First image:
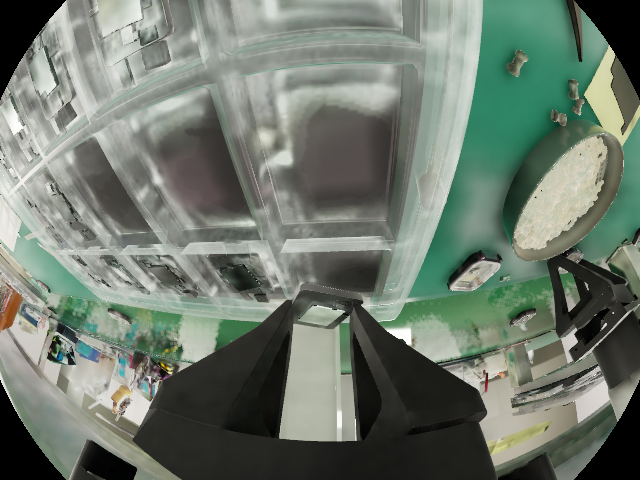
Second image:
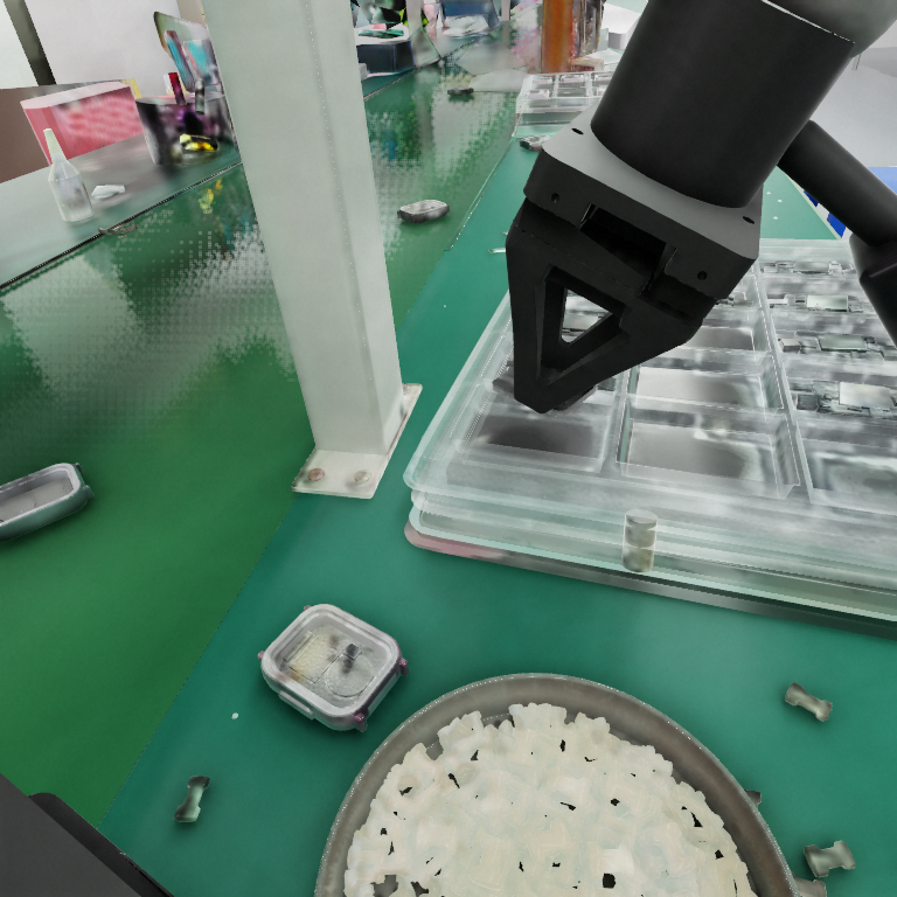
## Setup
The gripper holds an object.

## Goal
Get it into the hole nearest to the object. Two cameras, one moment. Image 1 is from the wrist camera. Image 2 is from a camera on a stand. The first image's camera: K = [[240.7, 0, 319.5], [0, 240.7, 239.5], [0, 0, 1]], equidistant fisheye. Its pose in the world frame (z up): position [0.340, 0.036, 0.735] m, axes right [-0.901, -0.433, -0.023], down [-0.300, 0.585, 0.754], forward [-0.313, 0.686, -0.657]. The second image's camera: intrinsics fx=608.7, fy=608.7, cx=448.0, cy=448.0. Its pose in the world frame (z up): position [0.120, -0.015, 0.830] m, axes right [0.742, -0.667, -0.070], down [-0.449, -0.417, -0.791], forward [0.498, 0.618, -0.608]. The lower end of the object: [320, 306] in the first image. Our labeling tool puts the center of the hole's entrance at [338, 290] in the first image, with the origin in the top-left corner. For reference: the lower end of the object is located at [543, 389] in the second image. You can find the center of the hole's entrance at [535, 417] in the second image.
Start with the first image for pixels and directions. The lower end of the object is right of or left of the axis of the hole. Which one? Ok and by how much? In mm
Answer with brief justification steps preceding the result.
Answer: Leading end at [320, 306], hole at [338, 290]
Gap along the axis ≈ 9.5 mm
Pushed straight in, it lands at [320, 289]
Its miss has a component of 17.6 px left
Scale that way ≈ 1.99 px/mm
Offset = 17.6 / 1.99 = 8.8 mm
=> left, 8.8 mm
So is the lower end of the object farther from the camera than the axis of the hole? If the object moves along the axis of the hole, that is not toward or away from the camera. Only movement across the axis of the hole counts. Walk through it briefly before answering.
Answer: The first image: leading end at [320, 306], hole at [338, 290]
The second image: leading end at [543, 389], hole at [535, 417]
Let g be the gap along the axis, d the offset away from the first image's camera, and s the offset to the right in the first image
s ≈ -8.8 mm
In the first image it looks 7.6 mm out along the axis: 0.88 g + 0.48 d + 0.02 s = 7.6
In the second image it looks 3.1 mm across the axis (right is positive): -0.97 d - 0.23 s = 3.1
Solving: g = 9.4 mm, d = -1.1 mm
=> no
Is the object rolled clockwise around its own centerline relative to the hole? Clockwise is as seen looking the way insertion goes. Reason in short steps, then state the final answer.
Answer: Across its leading end, its midline runs from [290, 301] to [347, 311]
Matched to the hole, that would run from [290, 306] to [350, 306]
So it's rolled about 24° clockwise
=> yes
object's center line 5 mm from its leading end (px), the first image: [319, 316]
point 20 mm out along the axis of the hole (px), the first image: [338, 328]
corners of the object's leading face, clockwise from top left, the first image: [301, 281], [365, 294], [332, 324], [282, 316]
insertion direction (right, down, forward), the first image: [0.02, -0.75, 0.66]
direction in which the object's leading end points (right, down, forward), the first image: [0.03, -0.74, 0.67]
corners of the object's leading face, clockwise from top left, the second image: [489, 389], [528, 362], [599, 389], [561, 419]
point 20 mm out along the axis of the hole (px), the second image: [536, 378]
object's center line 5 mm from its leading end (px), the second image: [544, 379]
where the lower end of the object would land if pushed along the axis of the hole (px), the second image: [543, 407]
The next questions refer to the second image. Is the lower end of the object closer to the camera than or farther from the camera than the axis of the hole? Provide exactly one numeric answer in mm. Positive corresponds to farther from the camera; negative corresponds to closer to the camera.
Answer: 8.4
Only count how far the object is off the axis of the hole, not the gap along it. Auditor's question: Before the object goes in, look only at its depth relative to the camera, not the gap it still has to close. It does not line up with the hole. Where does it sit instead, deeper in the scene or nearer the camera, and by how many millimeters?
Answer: Deeper in the scene, 8.4 mm
